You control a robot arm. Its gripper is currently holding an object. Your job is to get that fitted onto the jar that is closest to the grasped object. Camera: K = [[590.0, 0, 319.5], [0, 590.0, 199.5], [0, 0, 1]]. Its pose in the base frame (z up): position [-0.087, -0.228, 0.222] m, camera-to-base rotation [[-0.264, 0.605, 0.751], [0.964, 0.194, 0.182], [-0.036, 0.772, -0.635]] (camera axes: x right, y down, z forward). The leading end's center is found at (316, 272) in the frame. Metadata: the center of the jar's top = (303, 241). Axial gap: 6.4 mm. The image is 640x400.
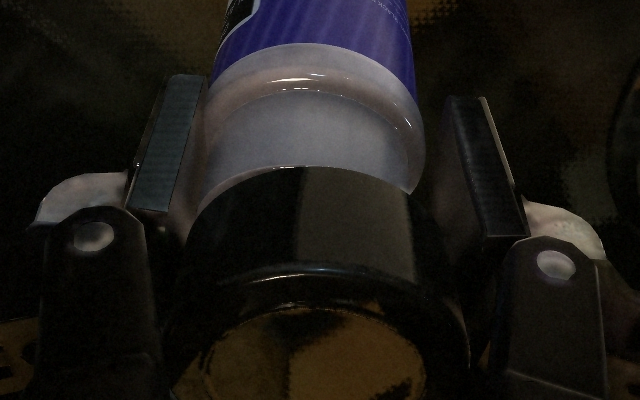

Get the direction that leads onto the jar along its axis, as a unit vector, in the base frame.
[0.00, 0.00, -1.00]

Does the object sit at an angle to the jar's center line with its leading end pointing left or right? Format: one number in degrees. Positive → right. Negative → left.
-1

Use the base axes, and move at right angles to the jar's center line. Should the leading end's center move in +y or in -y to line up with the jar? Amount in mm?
2 mm -y

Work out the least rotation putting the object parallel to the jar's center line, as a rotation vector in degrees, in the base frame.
[-2, 12, 0]

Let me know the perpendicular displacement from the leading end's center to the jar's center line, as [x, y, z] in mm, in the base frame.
[0.7, -2.5, 0.0]

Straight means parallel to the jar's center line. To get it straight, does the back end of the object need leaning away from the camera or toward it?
Away from the camera
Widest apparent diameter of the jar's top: 218 px
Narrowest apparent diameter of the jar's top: 128 px
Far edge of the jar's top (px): (301, 297)
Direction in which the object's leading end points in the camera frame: [0.01, -0.62, 0.78]
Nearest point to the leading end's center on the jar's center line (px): (301, 272)
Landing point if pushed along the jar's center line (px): (318, 241)
